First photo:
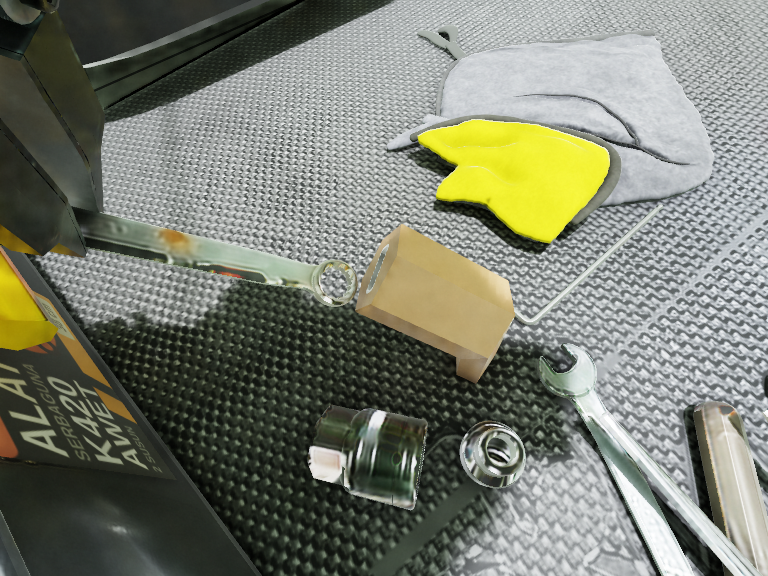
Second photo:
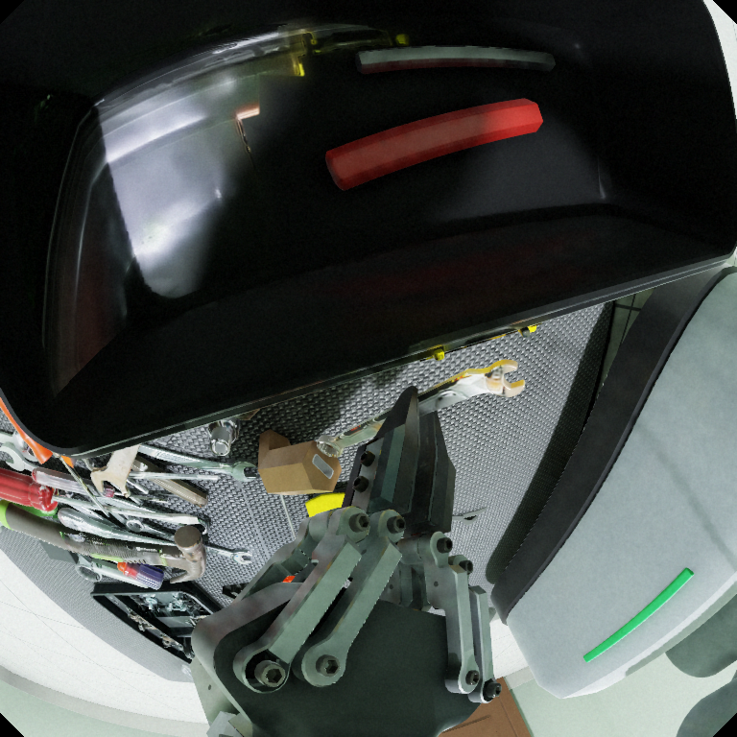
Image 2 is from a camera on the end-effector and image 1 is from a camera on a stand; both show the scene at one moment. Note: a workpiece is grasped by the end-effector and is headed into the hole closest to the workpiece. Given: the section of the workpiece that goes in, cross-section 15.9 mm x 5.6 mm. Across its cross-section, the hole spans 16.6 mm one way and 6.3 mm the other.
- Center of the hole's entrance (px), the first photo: (377, 268)
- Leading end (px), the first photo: (355, 288)
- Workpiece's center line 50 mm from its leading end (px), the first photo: (198, 249)
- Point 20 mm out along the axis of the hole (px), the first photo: (323, 242)
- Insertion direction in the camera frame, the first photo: [0.87, 0.42, 0.26]
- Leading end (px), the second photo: (323, 449)
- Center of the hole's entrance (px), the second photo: (323, 466)
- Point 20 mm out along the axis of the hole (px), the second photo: (348, 462)
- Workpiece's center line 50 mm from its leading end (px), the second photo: (375, 428)
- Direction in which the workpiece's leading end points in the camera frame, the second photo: [-0.61, 0.38, 0.70]
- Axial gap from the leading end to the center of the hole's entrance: 2.8 mm
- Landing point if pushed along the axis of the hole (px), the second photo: (319, 449)
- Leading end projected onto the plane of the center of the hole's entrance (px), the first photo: (363, 291)
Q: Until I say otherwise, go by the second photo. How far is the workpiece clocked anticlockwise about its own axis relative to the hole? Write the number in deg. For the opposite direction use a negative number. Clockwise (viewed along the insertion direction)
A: 1
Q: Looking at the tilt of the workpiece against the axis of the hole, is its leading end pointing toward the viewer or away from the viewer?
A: Away
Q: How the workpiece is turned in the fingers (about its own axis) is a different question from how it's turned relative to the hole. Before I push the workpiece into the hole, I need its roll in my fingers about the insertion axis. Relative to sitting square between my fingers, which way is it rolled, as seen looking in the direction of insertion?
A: Clockwise
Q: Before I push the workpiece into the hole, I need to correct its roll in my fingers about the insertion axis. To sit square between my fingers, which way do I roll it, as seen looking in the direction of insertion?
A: Counterclockwise
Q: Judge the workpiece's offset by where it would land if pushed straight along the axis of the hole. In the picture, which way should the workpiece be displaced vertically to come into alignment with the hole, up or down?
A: Down
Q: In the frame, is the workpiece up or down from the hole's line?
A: It's up from the line in the frame.
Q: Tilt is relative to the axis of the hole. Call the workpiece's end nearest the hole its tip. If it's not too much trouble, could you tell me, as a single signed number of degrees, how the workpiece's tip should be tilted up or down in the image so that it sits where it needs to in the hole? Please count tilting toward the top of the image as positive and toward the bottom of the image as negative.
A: +5°
